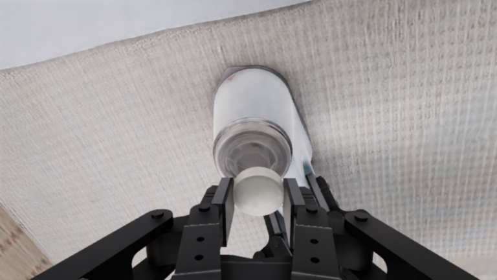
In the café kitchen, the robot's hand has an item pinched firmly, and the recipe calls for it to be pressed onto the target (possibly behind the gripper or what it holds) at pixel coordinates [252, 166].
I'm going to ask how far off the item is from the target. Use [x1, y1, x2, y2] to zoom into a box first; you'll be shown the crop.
[210, 130, 320, 240]
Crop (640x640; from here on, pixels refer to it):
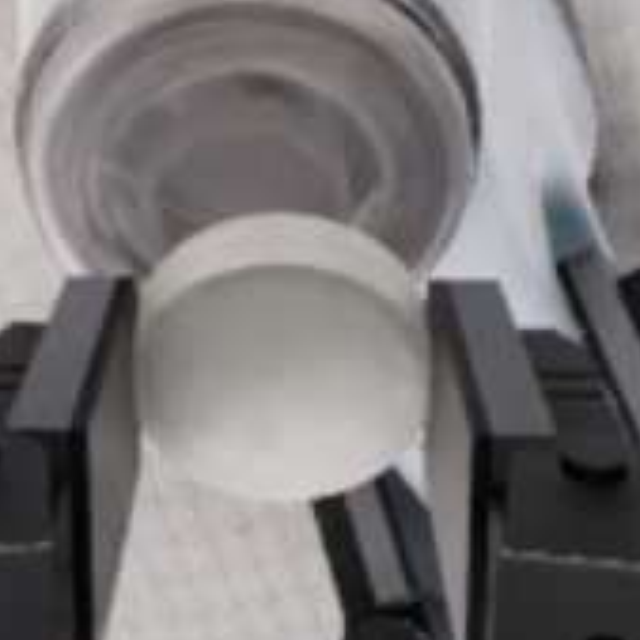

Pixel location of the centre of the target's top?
x=245, y=213

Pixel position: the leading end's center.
x=281, y=335

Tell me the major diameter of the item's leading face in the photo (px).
294

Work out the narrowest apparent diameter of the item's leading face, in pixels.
233

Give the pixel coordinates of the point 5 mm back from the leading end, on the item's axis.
x=281, y=367

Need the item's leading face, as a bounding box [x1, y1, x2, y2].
[134, 213, 428, 447]

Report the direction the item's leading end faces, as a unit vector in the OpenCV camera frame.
[0.03, -0.48, 0.88]

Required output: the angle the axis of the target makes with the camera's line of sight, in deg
35

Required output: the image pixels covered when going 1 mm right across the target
8.9

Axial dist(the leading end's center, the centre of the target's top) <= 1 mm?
no

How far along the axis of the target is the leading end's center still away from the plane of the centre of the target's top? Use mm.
18.4 mm

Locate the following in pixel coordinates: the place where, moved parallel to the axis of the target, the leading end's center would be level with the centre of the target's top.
x=280, y=231

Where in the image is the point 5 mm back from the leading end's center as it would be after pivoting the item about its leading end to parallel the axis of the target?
x=281, y=367

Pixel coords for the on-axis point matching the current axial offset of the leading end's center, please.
x=242, y=317

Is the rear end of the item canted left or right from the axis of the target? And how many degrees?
0°

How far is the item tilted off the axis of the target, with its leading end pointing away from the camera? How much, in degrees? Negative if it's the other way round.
1

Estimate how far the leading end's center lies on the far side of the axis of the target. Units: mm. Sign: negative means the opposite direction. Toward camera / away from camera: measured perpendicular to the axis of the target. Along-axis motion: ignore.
2.3
